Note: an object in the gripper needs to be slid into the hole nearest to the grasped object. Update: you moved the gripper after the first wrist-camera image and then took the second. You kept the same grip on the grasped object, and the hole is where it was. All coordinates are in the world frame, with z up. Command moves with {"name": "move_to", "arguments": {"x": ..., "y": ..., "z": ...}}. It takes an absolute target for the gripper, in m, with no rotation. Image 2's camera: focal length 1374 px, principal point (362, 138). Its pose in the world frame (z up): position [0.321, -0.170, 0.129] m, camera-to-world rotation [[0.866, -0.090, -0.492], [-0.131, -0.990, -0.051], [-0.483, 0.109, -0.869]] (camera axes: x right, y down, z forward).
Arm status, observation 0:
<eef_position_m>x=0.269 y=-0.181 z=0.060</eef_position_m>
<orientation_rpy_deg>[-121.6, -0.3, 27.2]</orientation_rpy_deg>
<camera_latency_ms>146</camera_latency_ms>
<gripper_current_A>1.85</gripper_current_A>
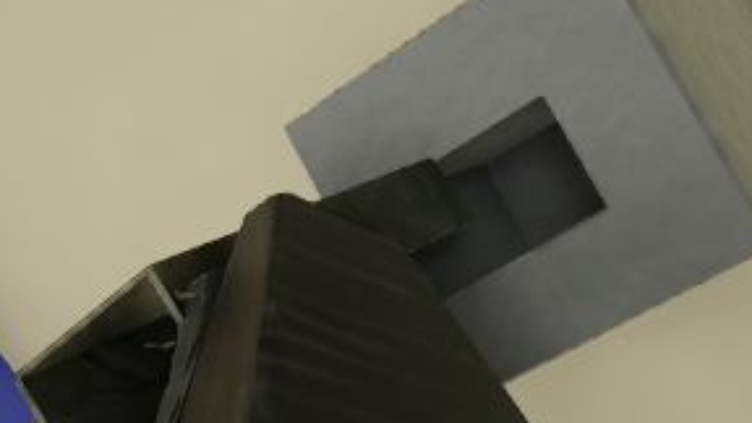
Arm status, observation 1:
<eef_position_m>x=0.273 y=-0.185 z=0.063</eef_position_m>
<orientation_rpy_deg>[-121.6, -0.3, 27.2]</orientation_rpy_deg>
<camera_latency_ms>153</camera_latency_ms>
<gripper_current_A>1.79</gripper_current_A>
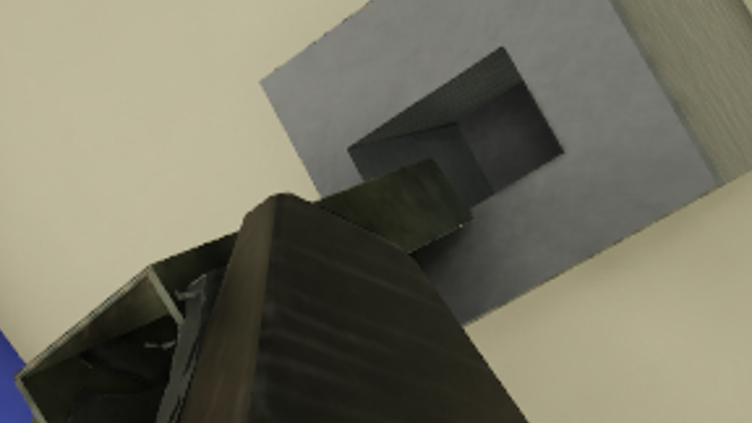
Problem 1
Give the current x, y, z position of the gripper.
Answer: x=0.273 y=-0.185 z=0.063

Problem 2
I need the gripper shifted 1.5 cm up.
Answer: {"name": "move_to", "arguments": {"x": 0.273, "y": -0.185, "z": 0.078}}
